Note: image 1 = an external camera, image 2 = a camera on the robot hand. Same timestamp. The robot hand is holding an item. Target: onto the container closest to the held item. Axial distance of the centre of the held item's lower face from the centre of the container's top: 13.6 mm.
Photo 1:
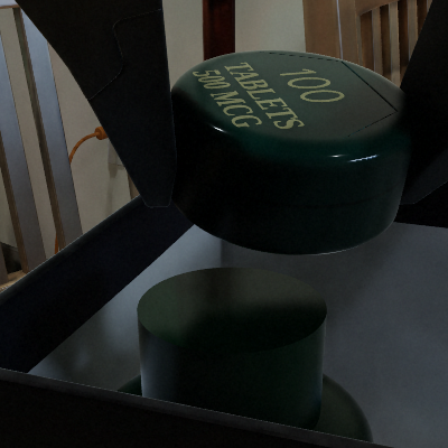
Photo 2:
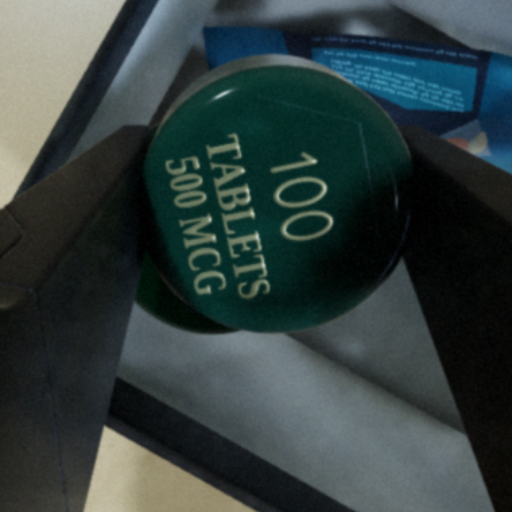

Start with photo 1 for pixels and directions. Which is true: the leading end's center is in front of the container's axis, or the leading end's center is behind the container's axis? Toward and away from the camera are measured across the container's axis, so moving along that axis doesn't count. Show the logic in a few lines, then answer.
Photo 1: leading end at x=283, y=192, container at x=231, y=306
Photo 2: leading end at x=270, y=172, container at x=206, y=245
Let g be the gap along the axis, d the offset away from photo 1's camera, and s the offset to the right in photo 1
s ≈ 8.3 mm
In photo 1 it looks 19.5 mm out along the axis: 0.89 g + 0.45 d - 0.01 s = 19.5
In photo 2 it looks -14.2 mm out along the axis: 0.21 g - 0.97 d - 0.09 s = -14.2
Solving: g = 13.5 mm, d = 16.8 mm
Answer: Behind
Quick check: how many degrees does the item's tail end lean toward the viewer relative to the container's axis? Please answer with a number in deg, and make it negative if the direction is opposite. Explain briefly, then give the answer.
If it were straight, the item would be seen about 71° from end-on
It's seen about 60° from end-on
Its tail end leans 71 - 60 = 11° toward the viewer, so its leading end points away from the viewer
Answer: 11
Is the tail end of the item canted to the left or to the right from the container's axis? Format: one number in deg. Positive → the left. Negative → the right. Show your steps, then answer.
Leading end at x=283, y=192
10 mm back along its center line: x=289, y=139
If it were straight, that would be at x=285, y=134
The difference has a component of 4.7 px to the right
At about 6.05 px/mm, that's 4.7 / 6.05 = 0.8 mm
Its tail end leans asin(0.8 / 10) = 5° that way, so its leading end points to the left
Answer: -5
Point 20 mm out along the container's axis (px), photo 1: x=232, y=188
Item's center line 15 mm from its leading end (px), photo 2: x=278, y=202
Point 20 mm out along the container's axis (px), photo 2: x=198, y=271
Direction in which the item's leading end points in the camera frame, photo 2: [-0.06, -0.18, 0.98]
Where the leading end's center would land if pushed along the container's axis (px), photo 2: x=267, y=165
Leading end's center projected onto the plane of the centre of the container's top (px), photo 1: x=280, y=264
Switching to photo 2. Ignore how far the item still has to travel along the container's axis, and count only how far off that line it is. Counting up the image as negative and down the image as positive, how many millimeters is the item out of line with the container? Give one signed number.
-14.8 mm
